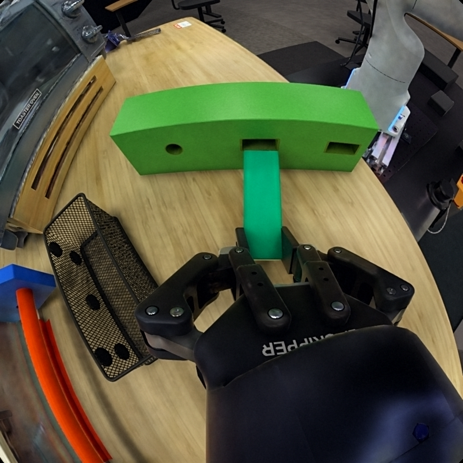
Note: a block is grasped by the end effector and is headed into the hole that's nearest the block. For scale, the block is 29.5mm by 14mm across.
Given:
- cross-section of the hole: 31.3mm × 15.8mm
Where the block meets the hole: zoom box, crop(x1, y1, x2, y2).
crop(190, 100, 370, 280)
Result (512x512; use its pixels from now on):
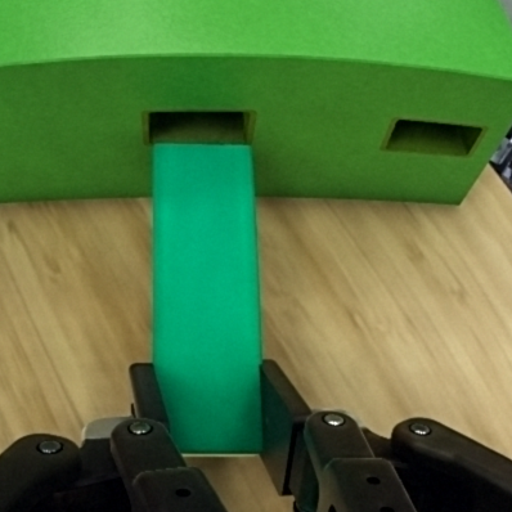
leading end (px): (201, 154)
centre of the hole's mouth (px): (198, 128)
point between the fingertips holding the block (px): (200, 392)
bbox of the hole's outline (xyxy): [147, 111, 250, 144]
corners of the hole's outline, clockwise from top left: (147, 112), (250, 111), (246, 144), (149, 144)
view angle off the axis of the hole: 50 degrees
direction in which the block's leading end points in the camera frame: [0.02, -0.98, 0.18]
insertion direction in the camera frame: [0.02, -0.95, 0.31]

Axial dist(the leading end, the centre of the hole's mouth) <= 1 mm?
no
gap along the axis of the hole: 9.1 mm
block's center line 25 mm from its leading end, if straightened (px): (205, 222)
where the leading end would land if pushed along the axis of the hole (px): (199, 132)

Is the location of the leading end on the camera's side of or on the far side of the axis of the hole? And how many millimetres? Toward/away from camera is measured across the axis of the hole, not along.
1.9 mm to the far side

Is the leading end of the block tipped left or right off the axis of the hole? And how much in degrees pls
1 degree right

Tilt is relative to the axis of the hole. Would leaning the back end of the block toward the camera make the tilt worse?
No

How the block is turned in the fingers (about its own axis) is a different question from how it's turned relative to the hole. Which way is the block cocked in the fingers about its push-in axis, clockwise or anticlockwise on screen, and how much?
anticlockwise, 6°

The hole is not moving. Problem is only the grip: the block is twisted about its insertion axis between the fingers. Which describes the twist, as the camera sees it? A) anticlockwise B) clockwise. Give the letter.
A

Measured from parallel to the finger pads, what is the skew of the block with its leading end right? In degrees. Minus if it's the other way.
3
